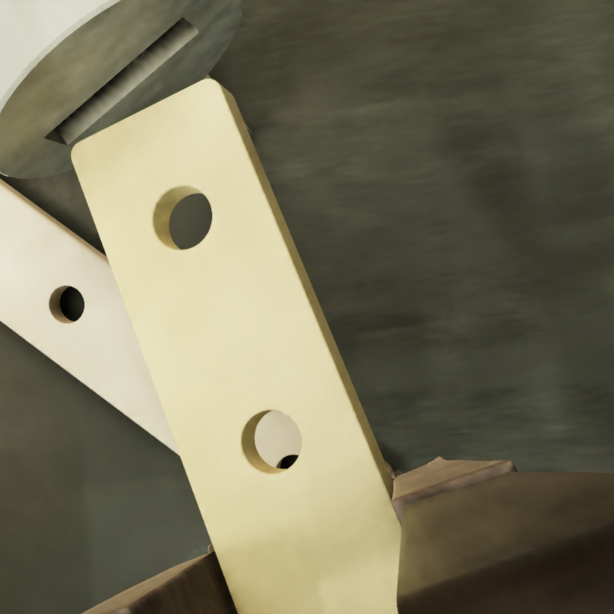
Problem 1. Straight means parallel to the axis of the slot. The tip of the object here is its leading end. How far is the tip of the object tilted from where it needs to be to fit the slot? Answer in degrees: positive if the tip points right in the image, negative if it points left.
+15°

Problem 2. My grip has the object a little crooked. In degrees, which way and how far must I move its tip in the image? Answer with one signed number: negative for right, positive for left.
15°

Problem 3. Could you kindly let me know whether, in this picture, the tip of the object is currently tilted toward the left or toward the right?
The tip is tilted toward the right.

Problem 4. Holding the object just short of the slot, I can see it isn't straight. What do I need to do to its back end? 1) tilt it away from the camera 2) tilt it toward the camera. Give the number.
1

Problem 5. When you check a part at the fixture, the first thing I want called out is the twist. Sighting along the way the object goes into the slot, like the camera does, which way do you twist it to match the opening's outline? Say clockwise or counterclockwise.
clockwise

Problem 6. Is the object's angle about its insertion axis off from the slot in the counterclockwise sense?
Yes.

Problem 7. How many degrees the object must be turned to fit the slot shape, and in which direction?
2° clockwise

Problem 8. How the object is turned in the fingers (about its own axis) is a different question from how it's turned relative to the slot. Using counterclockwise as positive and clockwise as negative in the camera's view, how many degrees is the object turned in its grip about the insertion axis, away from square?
+3°

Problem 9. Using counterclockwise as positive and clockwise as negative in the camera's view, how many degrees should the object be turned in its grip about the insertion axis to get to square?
-3°

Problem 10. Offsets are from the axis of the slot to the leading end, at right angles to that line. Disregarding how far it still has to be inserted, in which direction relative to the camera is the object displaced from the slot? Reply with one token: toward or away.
toward

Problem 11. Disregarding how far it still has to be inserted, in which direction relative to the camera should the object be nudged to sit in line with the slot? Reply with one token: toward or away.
away

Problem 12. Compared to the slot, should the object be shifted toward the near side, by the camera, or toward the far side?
Toward the far side, 4.0 mm.
